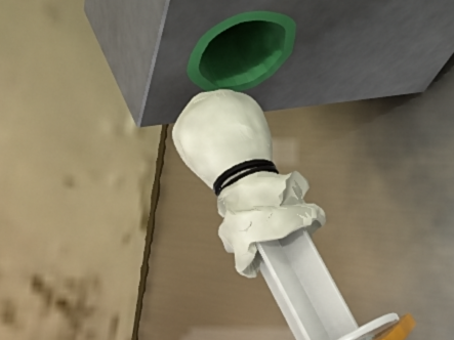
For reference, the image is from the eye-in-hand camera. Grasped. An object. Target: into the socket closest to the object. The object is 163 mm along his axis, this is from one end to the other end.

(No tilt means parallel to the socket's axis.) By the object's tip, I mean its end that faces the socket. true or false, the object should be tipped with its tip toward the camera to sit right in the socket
false

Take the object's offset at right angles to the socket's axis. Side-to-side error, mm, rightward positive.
-11.8 mm
